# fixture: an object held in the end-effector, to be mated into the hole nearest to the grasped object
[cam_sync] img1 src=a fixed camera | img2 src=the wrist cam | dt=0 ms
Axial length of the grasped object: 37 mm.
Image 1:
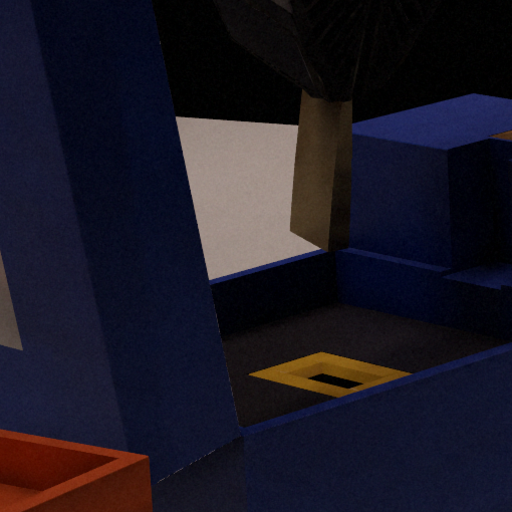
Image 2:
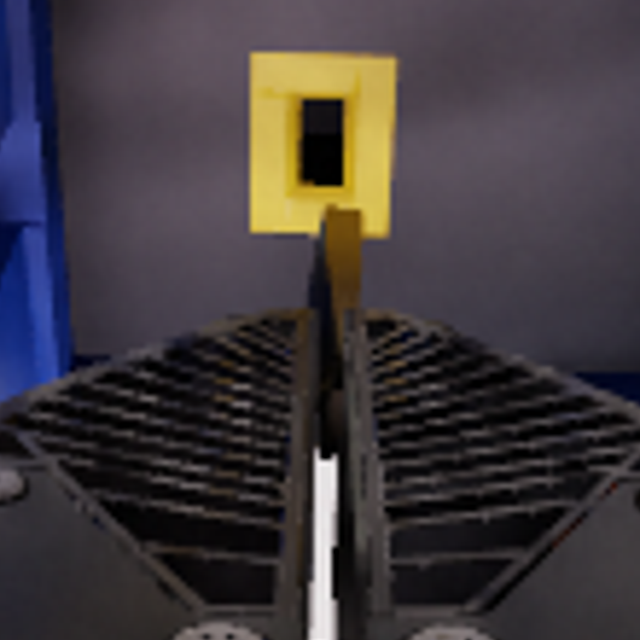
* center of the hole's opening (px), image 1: (335, 375)
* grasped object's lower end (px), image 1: (319, 239)
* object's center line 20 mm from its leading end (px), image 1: (325, 129)
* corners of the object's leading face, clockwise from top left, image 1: (289, 231), (310, 227), (348, 248), (327, 252)
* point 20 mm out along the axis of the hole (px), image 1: (329, 263)
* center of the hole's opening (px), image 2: (321, 147)
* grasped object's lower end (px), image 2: (334, 254)
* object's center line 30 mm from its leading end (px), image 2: (334, 384)
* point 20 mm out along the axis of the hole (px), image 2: (318, 231)
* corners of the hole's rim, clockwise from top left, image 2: (292, 94), (354, 97), (349, 198), (289, 196)
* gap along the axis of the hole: 24.5 mm
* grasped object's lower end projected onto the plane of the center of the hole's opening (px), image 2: (336, 149)
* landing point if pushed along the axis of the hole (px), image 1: (326, 377)
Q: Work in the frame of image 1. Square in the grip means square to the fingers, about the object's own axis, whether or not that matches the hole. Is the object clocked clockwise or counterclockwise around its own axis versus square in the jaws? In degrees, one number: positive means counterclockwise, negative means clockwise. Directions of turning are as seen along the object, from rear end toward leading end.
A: -9
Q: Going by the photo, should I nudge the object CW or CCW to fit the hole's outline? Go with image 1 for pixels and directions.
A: Nudge it 8° CCW.
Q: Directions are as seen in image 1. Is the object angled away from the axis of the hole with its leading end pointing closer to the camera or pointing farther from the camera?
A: farther
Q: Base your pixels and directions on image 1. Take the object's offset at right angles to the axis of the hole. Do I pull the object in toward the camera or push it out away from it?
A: Push it out away from the camera, 1.2 mm.
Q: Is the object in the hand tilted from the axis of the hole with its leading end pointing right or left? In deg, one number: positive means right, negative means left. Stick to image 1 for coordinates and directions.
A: -6
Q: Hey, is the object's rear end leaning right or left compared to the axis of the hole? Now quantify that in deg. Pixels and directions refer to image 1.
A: right, 6°
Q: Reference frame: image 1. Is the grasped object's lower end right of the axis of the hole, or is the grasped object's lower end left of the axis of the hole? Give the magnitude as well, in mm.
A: left, 1.5 mm
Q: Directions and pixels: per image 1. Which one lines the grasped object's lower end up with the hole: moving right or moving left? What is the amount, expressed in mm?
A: right, 1.5 mm
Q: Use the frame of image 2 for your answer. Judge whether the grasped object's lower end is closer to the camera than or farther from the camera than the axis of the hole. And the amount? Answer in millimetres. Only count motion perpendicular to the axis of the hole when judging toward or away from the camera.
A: farther, 0.1 mm
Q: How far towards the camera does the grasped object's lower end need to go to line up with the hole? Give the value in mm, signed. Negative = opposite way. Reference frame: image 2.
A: 0.1
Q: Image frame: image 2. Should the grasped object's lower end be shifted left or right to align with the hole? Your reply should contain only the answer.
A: left
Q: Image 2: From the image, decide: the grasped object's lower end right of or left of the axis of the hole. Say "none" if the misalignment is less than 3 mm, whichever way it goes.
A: none
